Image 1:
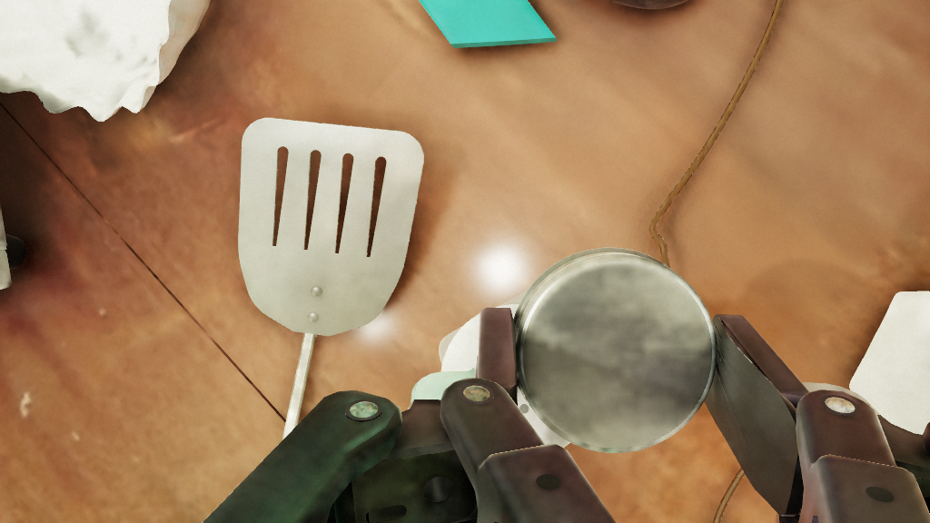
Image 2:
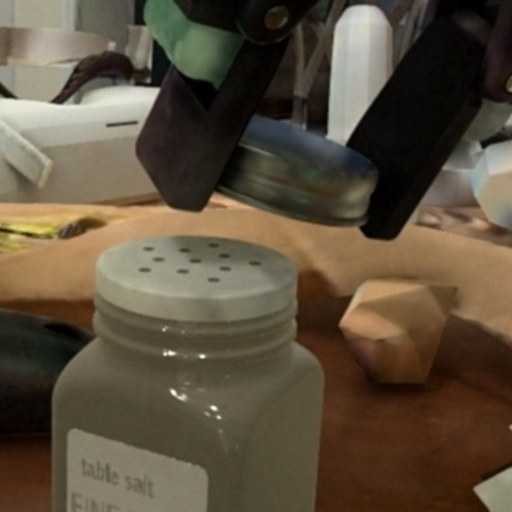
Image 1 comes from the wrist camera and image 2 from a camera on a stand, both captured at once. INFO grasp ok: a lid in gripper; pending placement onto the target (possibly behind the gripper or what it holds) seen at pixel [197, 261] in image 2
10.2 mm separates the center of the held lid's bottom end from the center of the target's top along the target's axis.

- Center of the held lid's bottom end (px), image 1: [607, 345]
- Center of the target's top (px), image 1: [515, 383]
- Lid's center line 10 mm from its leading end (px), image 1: [615, 354]
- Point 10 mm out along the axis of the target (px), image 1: [507, 387]
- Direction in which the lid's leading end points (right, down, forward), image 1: [0.02, -0.08, 1.00]
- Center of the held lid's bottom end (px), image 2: [265, 187]
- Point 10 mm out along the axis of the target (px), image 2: [199, 211]
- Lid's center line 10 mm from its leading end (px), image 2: [280, 143]
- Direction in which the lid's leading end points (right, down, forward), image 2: [-0.30, 0.93, 0.23]
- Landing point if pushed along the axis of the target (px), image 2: [263, 234]
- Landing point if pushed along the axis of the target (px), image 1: [609, 343]

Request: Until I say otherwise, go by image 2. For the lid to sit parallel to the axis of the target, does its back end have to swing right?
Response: No

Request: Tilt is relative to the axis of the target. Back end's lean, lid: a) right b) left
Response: a

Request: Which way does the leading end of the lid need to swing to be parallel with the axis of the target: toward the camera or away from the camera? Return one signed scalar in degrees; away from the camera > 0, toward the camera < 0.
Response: 1

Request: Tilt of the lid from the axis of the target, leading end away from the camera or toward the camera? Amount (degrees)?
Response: Toward, 1°

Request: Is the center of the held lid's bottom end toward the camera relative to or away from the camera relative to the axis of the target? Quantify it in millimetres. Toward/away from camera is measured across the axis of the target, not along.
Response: Away, 21.5 mm

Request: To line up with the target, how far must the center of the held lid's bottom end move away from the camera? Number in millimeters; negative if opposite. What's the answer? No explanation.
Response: -21.5

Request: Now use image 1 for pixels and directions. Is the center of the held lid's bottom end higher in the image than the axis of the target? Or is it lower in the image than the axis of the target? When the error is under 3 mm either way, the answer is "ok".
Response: Higher

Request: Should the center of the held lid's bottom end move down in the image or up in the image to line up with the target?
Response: Down
